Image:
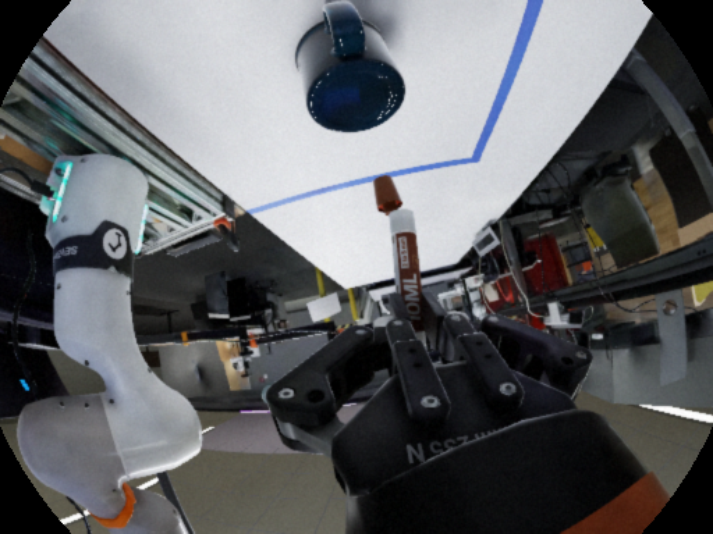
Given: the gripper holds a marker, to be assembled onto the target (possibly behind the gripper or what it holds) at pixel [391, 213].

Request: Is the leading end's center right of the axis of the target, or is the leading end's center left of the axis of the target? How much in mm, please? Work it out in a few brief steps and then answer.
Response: Leading end at (401, 213), target at (391, 213)
Gap along the axis ≈ 2.3 mm
Pushed straight on, it lands at (400, 211)
Its miss has a component of 8.8 px right
Scale that way ≈ 1.4 px/mm
Offset = 8.8 / 1.4 = 6.3 mm
So: Right, 6.3 mm

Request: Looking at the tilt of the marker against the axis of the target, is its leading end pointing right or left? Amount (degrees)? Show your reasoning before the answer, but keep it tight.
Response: Leading end at (401, 213)
50 mm back along its center line: (408, 284)
If it were straight, that would be at (419, 282)
The difference has a component of 11.6 px left
At about 1.51 px/mm, that's 11.6 / 1.51 = 7.7 mm
Its tail end leans asin(7.7 / 50) = 9° that way, so its leading end points right
So: Right, 9 degrees

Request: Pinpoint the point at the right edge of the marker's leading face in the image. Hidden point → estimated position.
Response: (413, 212)

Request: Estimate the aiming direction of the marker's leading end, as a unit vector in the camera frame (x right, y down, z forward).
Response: [-0.05, -0.97, 0.22]

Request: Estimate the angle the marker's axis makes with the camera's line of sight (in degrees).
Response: 67 degrees

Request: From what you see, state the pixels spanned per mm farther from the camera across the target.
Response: 0.5

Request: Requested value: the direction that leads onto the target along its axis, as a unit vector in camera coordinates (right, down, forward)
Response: [-0.20, -0.95, 0.23]
